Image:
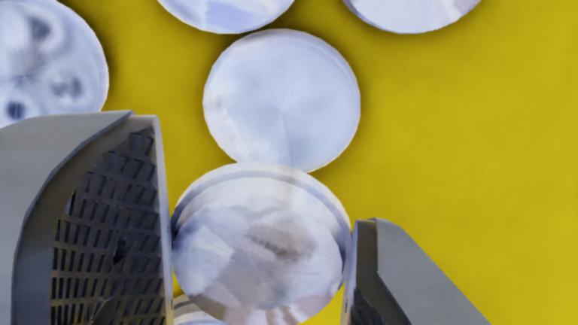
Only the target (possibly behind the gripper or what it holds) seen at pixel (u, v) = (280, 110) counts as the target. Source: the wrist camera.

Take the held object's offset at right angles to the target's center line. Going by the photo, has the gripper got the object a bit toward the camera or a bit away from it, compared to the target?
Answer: A bit away from the camera, 9 mm.

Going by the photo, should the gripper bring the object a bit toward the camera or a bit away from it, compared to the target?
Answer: A bit toward the camera, 9 mm.

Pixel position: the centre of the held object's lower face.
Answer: (261, 237)

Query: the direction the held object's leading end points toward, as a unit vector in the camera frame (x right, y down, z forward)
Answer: [0.07, -0.51, 0.86]

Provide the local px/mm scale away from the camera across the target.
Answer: 5.4

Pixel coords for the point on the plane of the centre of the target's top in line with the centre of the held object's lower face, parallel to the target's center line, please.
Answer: (274, 158)

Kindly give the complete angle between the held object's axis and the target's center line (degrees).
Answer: 1°
